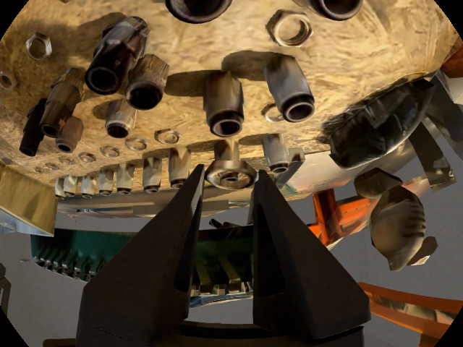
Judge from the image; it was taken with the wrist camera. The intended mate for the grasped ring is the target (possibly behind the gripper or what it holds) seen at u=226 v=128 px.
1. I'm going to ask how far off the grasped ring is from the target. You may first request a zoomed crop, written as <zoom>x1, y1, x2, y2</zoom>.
<zoom>170, 60, 320, 210</zoom>
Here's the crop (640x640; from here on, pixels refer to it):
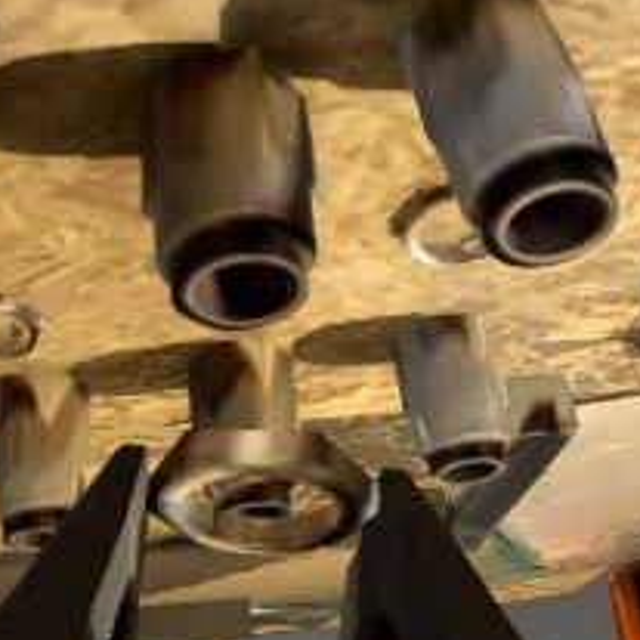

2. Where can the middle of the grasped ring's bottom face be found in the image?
(261, 484)

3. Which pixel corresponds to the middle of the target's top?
(240, 294)

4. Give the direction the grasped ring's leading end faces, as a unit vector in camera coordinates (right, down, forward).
[0.05, -0.89, 0.46]

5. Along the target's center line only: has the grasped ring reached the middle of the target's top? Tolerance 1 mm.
No

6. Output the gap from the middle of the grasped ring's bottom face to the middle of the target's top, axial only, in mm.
34.2

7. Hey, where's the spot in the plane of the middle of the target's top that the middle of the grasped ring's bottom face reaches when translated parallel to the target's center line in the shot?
(238, 257)

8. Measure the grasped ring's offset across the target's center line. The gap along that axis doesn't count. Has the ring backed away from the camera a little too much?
No

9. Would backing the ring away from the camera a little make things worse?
No

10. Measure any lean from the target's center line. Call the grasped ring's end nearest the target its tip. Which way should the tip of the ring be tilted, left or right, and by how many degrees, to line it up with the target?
Left, 8 degrees

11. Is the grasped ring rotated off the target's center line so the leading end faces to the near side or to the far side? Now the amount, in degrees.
7° to the far side

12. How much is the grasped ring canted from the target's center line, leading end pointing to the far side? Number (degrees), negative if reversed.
+7

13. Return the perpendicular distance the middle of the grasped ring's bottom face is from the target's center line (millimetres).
9.3
